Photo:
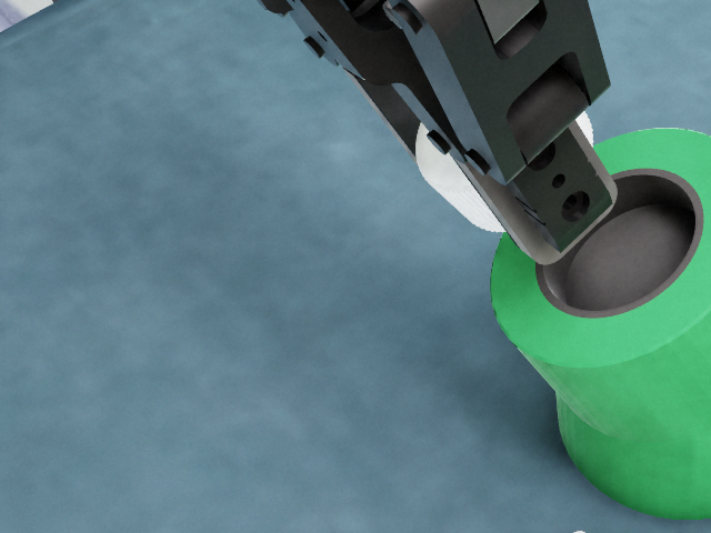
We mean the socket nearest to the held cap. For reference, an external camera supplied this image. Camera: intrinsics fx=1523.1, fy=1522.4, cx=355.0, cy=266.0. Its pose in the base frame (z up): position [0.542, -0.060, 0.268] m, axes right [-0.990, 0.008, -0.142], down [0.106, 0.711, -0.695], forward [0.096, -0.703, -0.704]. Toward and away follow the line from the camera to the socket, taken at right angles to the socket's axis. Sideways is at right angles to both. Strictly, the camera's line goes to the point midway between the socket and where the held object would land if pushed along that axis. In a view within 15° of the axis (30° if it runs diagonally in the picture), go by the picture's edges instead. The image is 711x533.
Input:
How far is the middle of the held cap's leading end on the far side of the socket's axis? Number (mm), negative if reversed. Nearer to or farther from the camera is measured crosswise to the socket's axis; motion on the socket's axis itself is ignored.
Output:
12.5
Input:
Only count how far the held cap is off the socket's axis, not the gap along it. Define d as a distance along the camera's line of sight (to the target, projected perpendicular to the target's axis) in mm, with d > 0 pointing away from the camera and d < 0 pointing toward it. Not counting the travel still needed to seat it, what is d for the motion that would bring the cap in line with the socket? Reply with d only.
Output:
-12.5
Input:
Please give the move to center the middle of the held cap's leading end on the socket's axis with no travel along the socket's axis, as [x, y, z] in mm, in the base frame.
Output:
[-8.7, 10.0, 3.4]
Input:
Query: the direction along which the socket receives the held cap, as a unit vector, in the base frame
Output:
[-0.41, -0.05, -0.91]
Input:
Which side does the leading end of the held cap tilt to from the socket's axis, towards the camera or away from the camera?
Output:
Away
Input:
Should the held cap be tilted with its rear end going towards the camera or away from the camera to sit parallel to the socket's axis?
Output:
Away
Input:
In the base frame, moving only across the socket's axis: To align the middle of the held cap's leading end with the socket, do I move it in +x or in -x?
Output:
-x
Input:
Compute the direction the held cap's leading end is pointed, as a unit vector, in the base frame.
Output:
[-0.48, -0.13, -0.87]
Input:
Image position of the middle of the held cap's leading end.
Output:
(524, 163)
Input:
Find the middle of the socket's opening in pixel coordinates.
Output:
(617, 241)
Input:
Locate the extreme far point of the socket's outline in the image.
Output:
(582, 196)
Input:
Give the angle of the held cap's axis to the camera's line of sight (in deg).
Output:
46.9°
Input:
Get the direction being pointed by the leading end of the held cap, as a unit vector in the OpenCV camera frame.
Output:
[0.60, 0.46, 0.65]
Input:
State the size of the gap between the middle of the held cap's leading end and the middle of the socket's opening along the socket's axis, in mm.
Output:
21.9 mm
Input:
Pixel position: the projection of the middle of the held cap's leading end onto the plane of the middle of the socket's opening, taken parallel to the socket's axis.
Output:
(571, 224)
